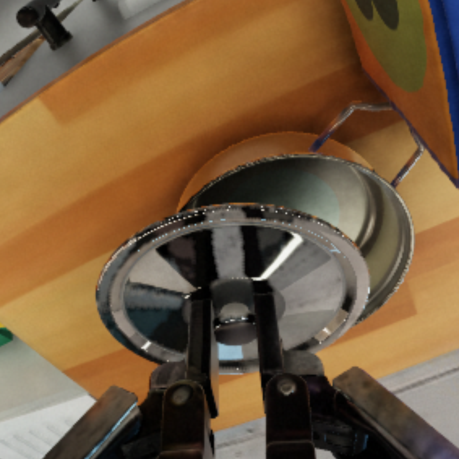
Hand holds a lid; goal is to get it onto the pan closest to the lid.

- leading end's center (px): [234, 302]
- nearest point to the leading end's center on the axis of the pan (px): [297, 295]
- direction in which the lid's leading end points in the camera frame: [-0.04, -0.78, 0.63]
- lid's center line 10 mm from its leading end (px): [236, 324]

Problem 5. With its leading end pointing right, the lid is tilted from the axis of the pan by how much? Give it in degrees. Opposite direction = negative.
+1
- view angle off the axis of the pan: 44°

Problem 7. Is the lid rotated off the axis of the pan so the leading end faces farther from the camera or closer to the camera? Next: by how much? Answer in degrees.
closer, 6°

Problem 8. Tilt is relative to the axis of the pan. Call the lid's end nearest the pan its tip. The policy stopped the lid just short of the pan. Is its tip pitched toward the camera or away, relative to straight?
Its tip is pitched toward the camera.
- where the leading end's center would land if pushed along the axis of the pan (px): [231, 273]
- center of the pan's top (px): [291, 267]
